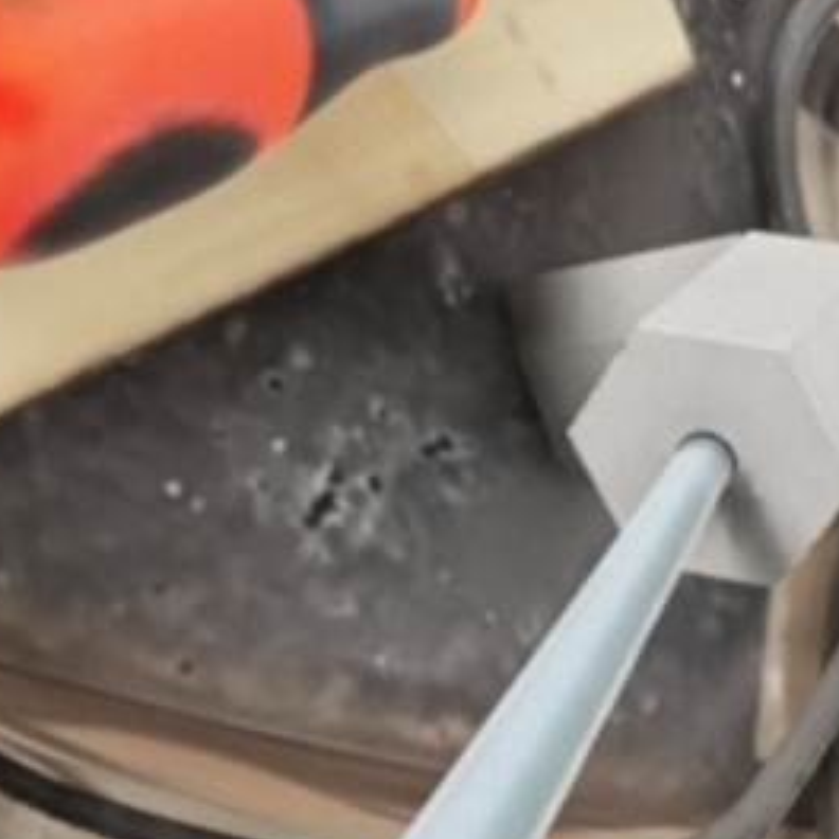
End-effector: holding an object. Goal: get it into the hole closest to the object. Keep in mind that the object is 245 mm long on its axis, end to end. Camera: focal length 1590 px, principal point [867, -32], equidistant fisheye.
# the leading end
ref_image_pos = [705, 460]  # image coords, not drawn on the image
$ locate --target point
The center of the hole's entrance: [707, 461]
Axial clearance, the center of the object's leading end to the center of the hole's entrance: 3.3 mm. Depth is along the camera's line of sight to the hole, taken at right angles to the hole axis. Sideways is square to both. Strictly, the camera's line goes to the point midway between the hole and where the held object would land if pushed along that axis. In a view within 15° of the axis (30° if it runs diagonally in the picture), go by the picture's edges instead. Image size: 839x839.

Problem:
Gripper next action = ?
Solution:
Tilt the object's back end 4° left and 16° farther from the camera, pivoting on its leading end. Shift the object 2.0 mm farther from the camera. Then push it straight in.
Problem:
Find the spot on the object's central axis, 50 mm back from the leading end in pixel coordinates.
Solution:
[640, 582]
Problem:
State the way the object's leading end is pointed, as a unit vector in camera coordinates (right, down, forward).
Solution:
[0.03, 0.06, 1.00]
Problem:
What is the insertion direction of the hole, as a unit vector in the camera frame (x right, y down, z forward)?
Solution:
[0.26, -0.12, 0.96]
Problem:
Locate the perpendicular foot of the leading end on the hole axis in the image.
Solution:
[698, 471]
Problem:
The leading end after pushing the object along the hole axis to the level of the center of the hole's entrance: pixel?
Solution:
[714, 450]
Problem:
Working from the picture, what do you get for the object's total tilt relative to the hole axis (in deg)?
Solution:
17°
